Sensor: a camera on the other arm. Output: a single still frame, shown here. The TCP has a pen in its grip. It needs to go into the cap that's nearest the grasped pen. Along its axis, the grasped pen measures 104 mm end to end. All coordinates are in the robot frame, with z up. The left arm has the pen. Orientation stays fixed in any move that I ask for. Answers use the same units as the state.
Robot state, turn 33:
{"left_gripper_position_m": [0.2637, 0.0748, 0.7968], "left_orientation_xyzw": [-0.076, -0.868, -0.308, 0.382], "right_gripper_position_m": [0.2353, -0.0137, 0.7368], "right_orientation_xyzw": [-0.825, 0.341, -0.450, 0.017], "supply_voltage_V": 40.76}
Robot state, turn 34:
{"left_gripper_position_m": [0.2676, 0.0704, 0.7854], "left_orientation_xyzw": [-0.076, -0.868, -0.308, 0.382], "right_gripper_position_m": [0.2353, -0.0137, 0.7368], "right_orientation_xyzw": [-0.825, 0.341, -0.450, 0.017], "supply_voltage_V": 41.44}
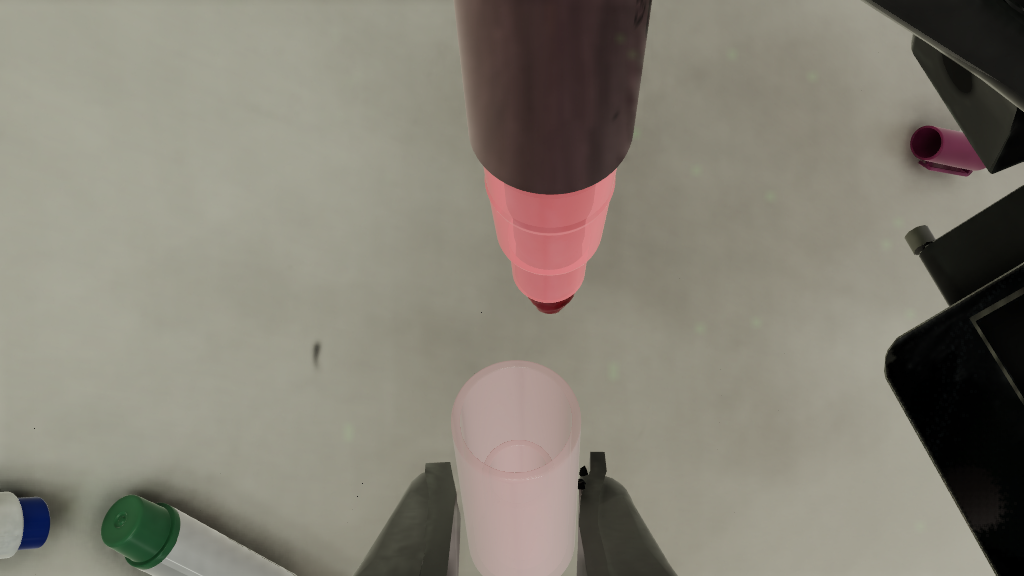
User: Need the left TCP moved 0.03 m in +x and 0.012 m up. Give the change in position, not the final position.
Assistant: [0.0300, 0.0000, 0.0120]
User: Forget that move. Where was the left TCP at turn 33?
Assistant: [0.2637, 0.0748, 0.7968]
